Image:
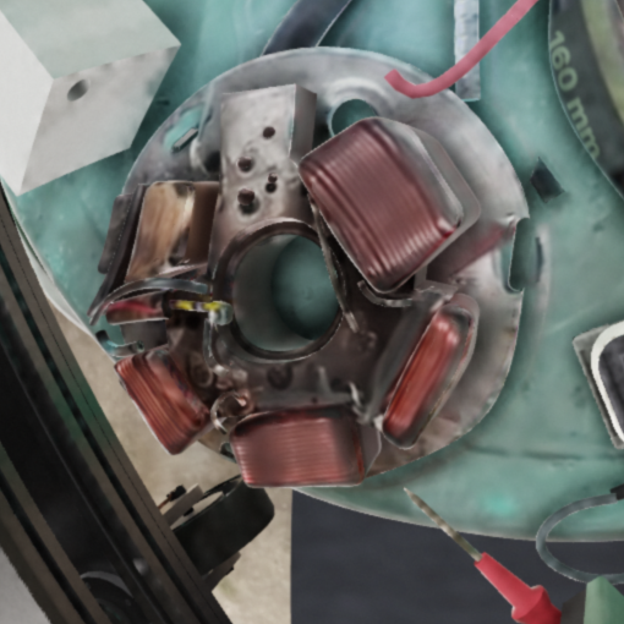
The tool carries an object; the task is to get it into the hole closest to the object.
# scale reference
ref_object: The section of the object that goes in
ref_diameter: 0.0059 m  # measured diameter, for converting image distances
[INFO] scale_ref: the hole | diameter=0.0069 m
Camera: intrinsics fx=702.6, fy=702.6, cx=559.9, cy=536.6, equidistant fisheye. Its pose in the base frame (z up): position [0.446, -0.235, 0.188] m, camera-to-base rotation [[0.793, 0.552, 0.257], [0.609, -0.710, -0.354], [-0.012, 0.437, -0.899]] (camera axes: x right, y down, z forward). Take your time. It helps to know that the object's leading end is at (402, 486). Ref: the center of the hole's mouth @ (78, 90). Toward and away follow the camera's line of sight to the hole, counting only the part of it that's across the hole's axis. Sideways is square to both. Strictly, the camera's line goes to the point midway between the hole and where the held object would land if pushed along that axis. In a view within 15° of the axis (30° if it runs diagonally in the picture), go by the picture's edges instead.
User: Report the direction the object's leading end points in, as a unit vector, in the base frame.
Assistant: [-0.98, 0.18, 0.03]

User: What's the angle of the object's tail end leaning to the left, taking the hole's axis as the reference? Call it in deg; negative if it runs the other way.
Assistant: -5

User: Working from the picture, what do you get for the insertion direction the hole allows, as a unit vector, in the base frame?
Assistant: [-0.97, 0.25, 0.00]

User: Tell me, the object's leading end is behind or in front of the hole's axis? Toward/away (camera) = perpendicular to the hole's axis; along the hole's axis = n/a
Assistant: In front

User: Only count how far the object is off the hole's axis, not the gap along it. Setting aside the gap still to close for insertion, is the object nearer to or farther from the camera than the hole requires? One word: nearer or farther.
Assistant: nearer

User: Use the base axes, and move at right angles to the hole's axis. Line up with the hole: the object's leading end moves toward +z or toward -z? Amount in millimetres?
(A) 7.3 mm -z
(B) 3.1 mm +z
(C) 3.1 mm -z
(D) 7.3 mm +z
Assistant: A

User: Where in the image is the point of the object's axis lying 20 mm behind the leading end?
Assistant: (467, 547)

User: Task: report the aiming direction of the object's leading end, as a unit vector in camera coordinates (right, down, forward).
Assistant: [-0.67, -0.66, -0.35]

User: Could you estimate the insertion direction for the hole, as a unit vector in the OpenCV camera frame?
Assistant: [-0.61, -0.71, -0.34]

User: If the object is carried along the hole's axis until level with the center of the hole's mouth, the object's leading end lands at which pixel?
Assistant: (61, 85)
